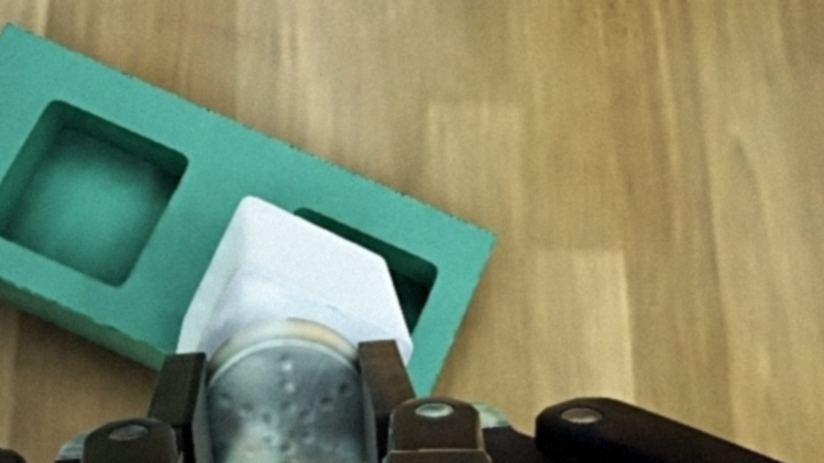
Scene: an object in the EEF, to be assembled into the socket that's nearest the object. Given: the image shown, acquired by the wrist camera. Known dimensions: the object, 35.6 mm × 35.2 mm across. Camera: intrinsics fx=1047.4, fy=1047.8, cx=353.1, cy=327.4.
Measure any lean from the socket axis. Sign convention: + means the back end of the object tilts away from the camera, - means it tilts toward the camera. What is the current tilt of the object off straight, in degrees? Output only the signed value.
-38

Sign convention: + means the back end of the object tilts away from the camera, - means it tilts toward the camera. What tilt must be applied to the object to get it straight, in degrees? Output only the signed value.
+38

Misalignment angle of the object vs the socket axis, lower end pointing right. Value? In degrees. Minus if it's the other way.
-4

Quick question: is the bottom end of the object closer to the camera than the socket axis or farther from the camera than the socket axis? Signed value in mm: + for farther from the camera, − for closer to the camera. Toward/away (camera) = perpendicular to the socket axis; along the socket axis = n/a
-4.1

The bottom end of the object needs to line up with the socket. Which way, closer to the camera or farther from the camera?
Farther

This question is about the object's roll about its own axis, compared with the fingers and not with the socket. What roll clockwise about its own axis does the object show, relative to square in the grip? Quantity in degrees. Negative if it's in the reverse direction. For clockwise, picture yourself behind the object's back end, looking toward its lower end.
30
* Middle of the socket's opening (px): (337, 302)
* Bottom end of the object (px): (283, 292)
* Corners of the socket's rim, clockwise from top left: (297, 203), (442, 266), (380, 406), (229, 339)
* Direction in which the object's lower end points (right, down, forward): [-0.07, -0.37, 0.93]
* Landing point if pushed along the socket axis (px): (283, 312)
